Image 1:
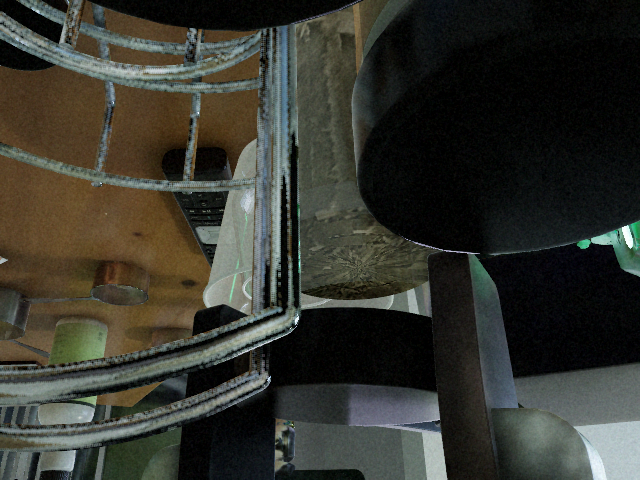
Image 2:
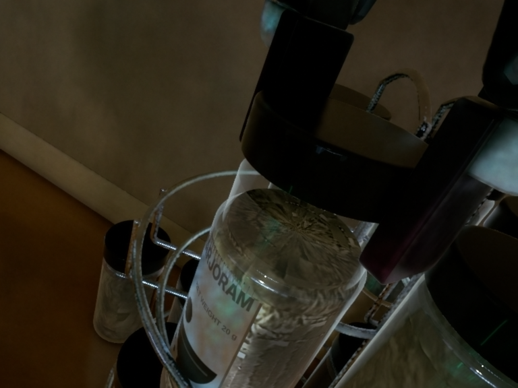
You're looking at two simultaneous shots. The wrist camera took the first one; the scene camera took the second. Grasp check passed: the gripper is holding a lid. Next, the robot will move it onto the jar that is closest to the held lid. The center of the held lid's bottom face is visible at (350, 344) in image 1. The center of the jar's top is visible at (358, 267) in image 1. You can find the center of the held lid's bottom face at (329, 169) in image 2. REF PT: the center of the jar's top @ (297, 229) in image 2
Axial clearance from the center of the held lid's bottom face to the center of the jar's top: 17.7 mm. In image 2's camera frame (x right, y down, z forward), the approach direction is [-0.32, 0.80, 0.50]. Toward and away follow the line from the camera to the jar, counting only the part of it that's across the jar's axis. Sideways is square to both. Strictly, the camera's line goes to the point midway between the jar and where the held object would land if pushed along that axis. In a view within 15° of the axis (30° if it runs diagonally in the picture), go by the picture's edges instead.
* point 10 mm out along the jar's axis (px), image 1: (360, 311)
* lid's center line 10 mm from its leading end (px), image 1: (349, 395)
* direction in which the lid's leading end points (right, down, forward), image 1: [0.03, -0.90, 0.44]
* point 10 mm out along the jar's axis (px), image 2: (312, 199)
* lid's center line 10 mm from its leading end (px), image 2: (345, 132)
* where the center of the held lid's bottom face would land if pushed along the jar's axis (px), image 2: (301, 224)
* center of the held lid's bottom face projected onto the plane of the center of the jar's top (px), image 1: (346, 264)

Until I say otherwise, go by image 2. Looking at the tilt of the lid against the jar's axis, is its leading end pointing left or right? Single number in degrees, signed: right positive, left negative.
3

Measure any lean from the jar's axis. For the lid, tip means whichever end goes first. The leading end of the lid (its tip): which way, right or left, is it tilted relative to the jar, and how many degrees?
Right, 3°

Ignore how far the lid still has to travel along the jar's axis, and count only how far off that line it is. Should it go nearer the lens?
Yes

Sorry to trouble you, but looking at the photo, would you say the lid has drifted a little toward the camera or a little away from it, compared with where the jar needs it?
away

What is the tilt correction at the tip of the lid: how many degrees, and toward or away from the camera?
2° away from the camera

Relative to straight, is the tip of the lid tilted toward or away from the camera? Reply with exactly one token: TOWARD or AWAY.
TOWARD
